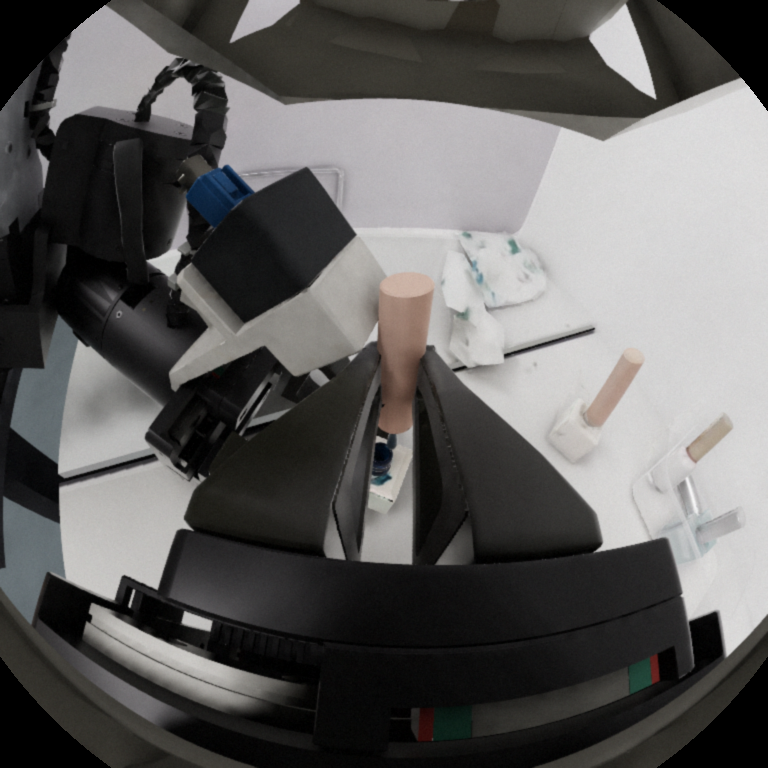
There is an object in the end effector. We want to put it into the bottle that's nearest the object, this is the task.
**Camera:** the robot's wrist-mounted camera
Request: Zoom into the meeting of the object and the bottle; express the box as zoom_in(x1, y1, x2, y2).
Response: zoom_in(330, 410, 430, 510)
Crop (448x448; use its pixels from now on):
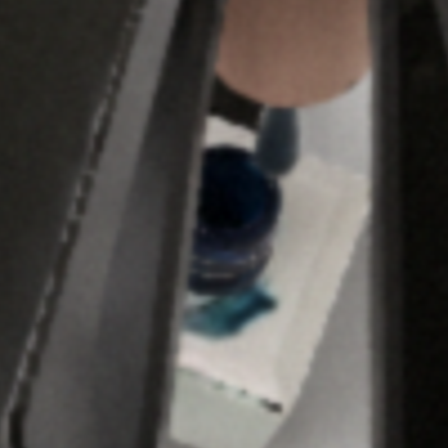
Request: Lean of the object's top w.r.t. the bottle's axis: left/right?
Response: Left
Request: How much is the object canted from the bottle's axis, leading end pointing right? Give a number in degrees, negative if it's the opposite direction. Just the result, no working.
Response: 8
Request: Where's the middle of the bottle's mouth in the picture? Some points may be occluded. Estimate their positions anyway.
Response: (227, 192)
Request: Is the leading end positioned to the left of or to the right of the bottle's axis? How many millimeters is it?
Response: Right, 3 mm
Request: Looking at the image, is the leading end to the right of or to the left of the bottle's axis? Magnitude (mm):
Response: Right, 3 mm
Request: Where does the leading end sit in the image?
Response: (276, 164)
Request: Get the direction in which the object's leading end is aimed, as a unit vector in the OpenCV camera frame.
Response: [-0.03, 0.62, 0.79]
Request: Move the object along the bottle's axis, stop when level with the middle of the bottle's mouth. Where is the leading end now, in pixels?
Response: (273, 170)
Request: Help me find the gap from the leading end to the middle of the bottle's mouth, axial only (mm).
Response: 2 mm
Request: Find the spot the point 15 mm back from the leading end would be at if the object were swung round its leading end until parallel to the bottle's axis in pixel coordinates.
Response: (304, 96)
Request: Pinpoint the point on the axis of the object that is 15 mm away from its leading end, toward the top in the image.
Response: (284, 88)
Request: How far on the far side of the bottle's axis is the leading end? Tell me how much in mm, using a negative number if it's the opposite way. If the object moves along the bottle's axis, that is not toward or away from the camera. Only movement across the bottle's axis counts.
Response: 4
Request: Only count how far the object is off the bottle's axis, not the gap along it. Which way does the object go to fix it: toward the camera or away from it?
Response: Toward the camera, 4 mm.
